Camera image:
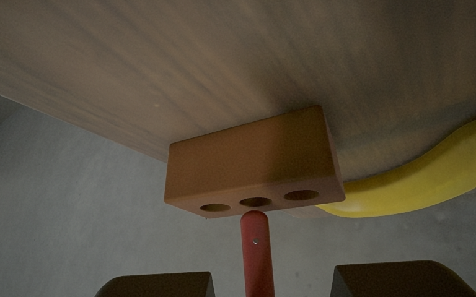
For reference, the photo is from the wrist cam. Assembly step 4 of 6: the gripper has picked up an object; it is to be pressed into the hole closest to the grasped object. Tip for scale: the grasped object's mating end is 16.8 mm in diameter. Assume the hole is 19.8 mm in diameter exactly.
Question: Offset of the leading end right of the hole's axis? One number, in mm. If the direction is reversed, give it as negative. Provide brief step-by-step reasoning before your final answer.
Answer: Leading end at (253, 211), hole at (255, 202)
Gap along the axis ≈ 5.1 mm
Pushed straight in, it lands at (253, 202)
Its miss has a component of 2.9 px left
Scale that way ≈ 1.64 px/mm
Offset = 2.9 / 1.64 = 1.8 mm
=> -1.8
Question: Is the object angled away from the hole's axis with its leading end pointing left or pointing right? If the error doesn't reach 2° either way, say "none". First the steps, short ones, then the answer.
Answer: Leading end at (253, 211)
30 mm back along its center line: (257, 264)
If it were straight, that would be at (257, 264)
The difference has a component of 0.8 px right
At about 1.81 px/mm, that's 0.8 / 1.81 = 0.4 mm
Its back end leans asin(0.4 / 30) = 1° that way, so its leading end points left
=> none
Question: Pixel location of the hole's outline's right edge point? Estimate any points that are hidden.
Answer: (272, 201)
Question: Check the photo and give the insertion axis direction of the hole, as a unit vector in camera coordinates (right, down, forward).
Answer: [-0.04, -0.89, 0.45]
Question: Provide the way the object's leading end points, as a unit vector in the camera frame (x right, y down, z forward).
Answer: [-0.05, -0.88, 0.47]
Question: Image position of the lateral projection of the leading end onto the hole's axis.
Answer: (256, 210)
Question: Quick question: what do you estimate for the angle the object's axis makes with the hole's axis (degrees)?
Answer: 2°
